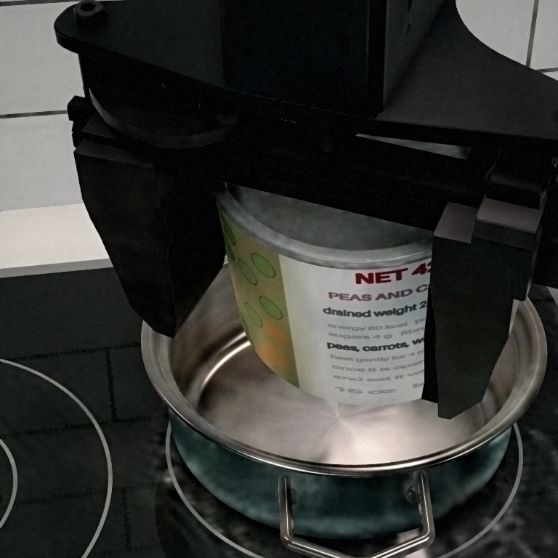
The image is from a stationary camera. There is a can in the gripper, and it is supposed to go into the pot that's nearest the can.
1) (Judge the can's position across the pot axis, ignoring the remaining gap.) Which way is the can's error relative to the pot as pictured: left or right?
Right
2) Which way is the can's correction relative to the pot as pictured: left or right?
Left
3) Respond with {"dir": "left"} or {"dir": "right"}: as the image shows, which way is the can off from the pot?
{"dir": "right"}
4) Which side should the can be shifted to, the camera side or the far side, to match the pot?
The far side, 1.5 mm.
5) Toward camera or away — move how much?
1.5 mm away from the camera.
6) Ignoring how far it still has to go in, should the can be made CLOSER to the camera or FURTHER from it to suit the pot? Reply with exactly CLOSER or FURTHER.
FURTHER
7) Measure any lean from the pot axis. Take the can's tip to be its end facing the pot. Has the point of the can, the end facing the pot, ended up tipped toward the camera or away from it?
Away from it
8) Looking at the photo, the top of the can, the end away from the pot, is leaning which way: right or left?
left
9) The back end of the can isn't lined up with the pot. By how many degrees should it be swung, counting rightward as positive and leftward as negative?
+4°
